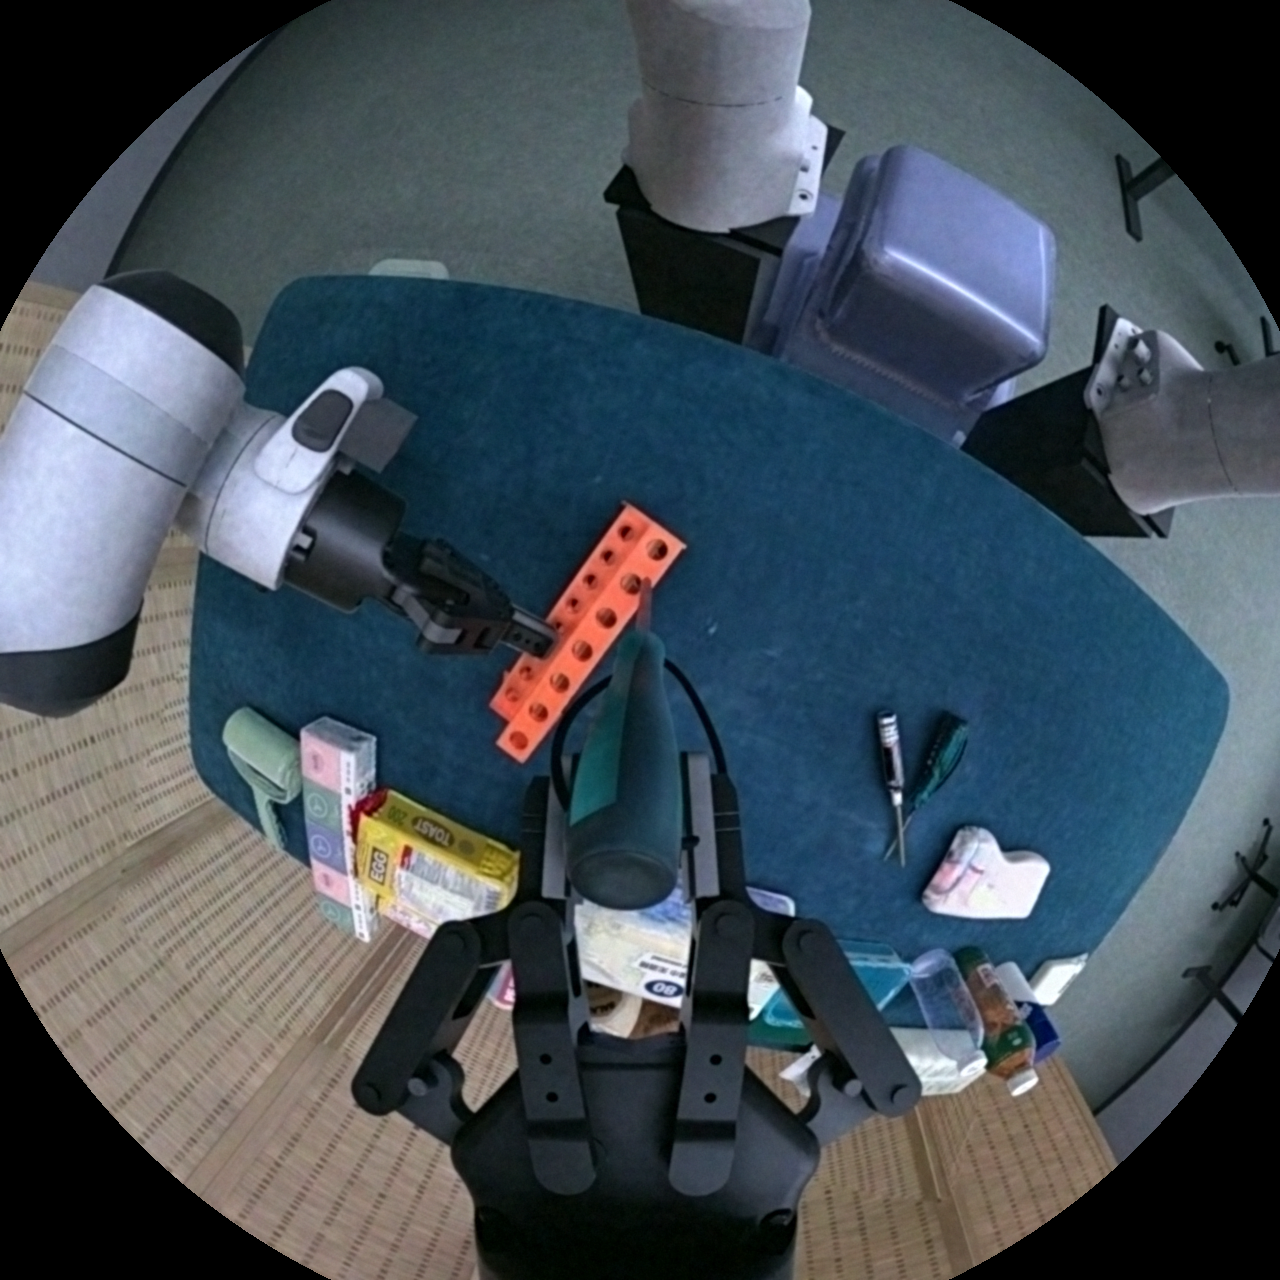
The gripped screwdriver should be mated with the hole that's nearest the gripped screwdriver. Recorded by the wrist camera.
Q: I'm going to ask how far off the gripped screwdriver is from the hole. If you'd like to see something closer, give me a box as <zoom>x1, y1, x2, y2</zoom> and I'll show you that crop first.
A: <zoom>580, 510, 710, 640</zoom>
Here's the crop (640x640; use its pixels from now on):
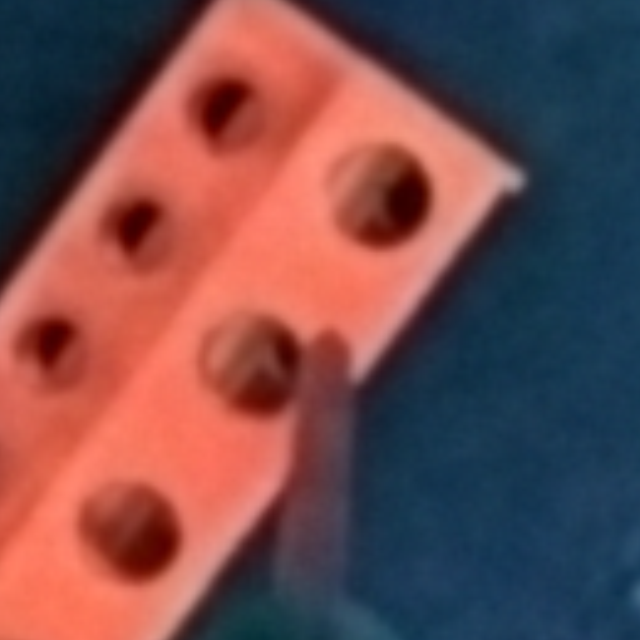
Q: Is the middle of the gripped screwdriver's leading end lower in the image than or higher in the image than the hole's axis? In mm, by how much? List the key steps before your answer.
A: Leading end at [329, 334], hole at [377, 196]
Gap along the axis ≈ 12.6 mm
Pushed straight in, it lands at [339, 328]
Its miss has a component of 133.0 px toward the bottom of the picture
Scale that way ≈ 8.51 px/mm
Offset = 133.0 / 8.51 = 15.6 mm
Answer: Lower, 15.6 mm
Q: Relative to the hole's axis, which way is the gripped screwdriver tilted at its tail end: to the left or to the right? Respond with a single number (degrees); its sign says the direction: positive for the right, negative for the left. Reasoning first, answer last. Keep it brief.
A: Leading end at [329, 334]
50 mm back along its center line: [317, 492]
If it were straight, that would be at [280, 363]
The difference has a component of 35.2 px to the right
At about 10.78 px/mm, that's 35.2 / 10.78 = 3.3 mm
Its tail end leans asin(3.3 / 50) = 4° that way, so its leading end points to the left
Answer: 4
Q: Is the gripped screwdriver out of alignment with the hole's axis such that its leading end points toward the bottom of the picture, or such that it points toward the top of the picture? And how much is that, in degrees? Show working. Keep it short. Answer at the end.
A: Leading end at [329, 334]
50 mm back along its center line: [317, 492]
If it were straight, that would be at [280, 363]
The difference has a component of 130.4 px toward the bottom of the picture
At about 10.78 px/mm, that's 130.4 / 10.78 = 12.1 mm
Its tail end leans asin(12.1 / 50) = 14° that way, so its leading end points toward the top of the picture
Answer: Up, 14°
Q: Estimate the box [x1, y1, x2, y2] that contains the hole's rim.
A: [324, 143, 430, 248]
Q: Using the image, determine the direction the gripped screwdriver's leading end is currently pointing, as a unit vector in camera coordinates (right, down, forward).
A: [0.04, -0.41, 0.91]
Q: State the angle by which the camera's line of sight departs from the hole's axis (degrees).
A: 4°
